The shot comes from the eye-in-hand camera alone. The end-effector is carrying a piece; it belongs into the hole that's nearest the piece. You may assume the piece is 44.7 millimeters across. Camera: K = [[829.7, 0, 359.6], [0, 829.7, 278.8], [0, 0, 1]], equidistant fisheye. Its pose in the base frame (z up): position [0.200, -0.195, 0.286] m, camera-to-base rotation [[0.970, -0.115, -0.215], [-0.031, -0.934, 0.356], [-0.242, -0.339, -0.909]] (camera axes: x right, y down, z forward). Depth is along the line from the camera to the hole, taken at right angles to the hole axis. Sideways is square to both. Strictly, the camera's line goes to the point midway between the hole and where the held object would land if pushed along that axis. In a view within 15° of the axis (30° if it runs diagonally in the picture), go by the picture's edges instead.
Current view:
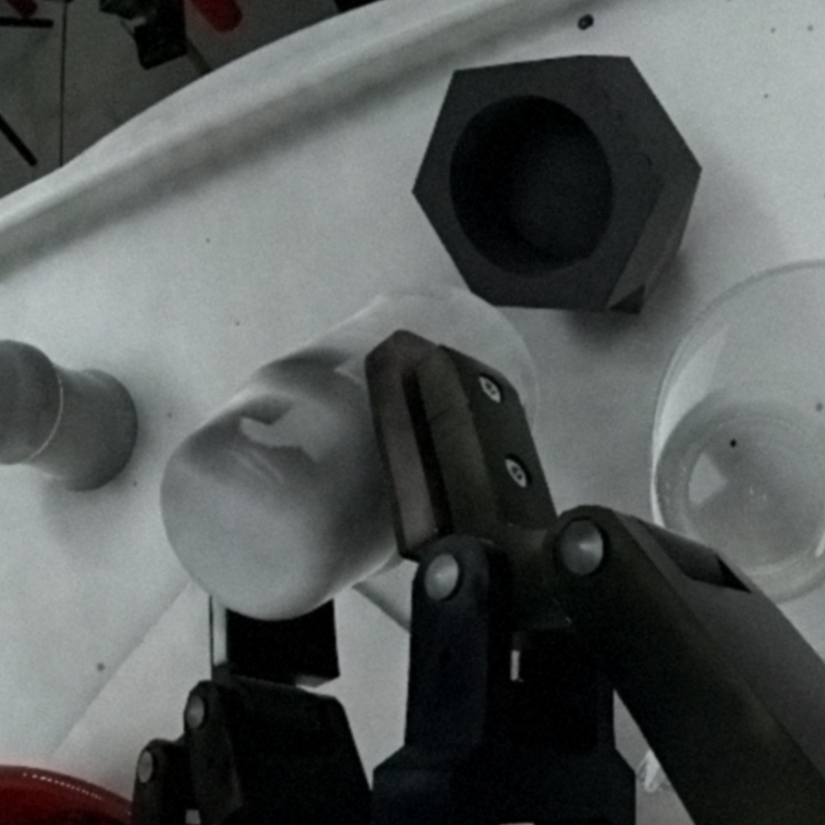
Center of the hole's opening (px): (527, 187)
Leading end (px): (436, 387)
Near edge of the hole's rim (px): (603, 149)
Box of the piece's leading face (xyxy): [342, 281, 539, 486]
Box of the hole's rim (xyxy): [449, 95, 612, 277]
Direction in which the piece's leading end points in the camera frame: [0.48, -0.19, 0.86]
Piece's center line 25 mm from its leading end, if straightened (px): (360, 430)
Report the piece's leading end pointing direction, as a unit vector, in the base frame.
[0.30, 0.47, -0.83]
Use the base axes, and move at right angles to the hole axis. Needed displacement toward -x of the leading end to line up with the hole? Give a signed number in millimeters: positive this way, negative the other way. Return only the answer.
-0.5
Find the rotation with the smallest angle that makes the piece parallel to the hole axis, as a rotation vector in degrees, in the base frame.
[2, -9, -5]
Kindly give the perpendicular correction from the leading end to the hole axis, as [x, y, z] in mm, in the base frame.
[0.5, 29.7, 18.2]
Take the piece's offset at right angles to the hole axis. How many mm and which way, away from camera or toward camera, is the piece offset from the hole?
12.2 mm away from the camera.
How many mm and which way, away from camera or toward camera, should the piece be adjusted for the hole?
12.2 mm toward the camera.
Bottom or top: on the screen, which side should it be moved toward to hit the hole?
top
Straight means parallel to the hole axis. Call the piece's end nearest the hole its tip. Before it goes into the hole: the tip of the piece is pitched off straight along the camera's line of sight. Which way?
Away from the lens
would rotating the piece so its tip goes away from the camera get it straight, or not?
no
